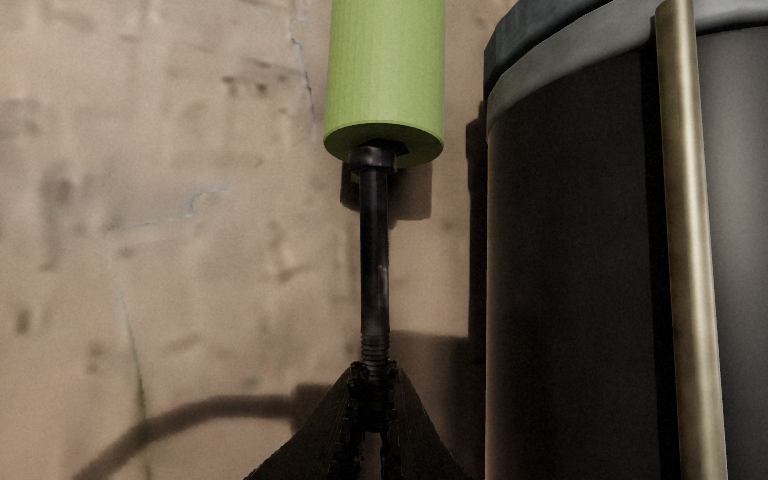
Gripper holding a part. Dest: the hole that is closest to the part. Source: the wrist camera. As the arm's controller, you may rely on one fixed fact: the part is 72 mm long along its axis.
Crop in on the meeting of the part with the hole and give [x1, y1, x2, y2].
[300, 80, 520, 300]
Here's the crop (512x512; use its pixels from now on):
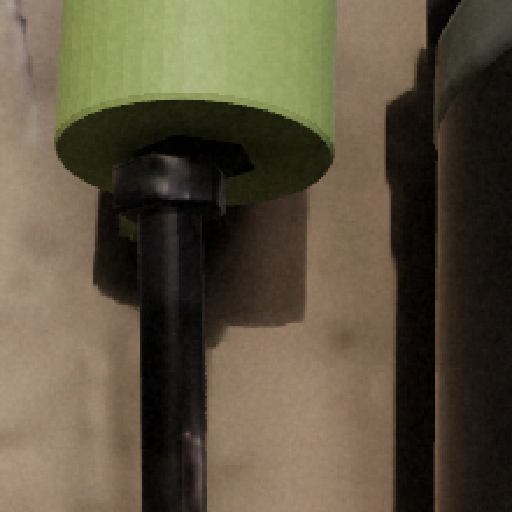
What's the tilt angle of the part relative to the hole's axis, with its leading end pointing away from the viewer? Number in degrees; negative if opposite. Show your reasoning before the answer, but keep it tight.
If it were straight, the part would be seen about 69° from end-on
It's seen about 73° from end-on
Its rear end leans 73 - 69 = 4° away from the viewer, so its leading end points toward the viewer
=> -4
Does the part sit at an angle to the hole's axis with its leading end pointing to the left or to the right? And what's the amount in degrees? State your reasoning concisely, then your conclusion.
Leading end at (169, 167)
30 mm back along its center line: (173, 429)
If it were straight, that would be at (157, 427)
The difference has a component of 15.3 px to the right
At about 8.97 px/mm, that's 15.3 / 8.97 = 1.7 mm
Its rear end leans asin(1.7 / 30) = 3° that way, so its leading end points to the left
=> Left, 3°
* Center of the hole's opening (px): (193, 161)
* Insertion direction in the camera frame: [0.04, -0.99, 0.15]
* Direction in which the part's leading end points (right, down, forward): [-0.02, -1.00, 0.06]
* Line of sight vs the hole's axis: 68°
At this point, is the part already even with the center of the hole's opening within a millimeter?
Yes
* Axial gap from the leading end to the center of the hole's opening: 1.0 mm
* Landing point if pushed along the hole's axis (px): (169, 159)
